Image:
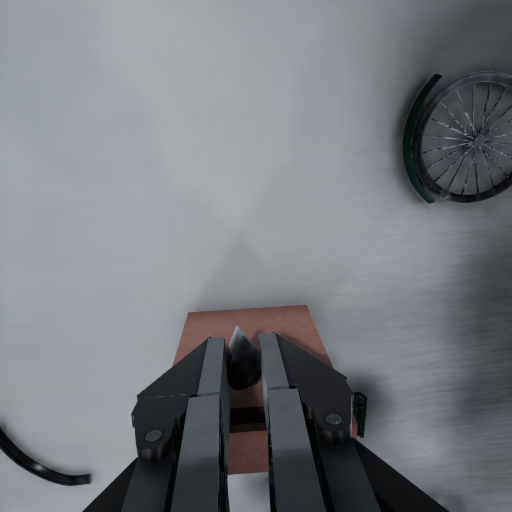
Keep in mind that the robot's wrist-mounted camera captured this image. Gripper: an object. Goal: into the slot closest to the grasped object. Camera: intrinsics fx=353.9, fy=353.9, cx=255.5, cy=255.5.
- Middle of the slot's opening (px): (245, 415)
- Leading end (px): (243, 383)
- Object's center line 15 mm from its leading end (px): (242, 351)
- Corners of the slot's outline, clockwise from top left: (222, 409), (267, 405), (269, 422), (221, 425)
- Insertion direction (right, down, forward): [0.05, 0.95, 0.31]
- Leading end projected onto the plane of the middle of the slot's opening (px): (244, 398)
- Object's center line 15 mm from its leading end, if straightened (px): (241, 349)
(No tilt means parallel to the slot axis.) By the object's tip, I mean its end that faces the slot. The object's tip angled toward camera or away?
away
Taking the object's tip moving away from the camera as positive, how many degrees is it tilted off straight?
5°
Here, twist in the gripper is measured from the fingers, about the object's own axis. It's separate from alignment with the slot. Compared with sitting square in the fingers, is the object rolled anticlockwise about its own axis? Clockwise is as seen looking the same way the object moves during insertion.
Yes
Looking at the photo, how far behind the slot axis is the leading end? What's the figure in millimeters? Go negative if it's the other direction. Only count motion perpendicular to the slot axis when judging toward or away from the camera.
9.2
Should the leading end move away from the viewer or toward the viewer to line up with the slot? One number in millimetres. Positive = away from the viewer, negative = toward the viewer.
-9.2
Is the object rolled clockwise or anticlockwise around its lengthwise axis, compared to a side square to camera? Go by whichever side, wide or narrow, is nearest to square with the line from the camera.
Anticlockwise
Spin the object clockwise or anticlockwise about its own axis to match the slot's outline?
Clockwise
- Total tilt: 5 degrees
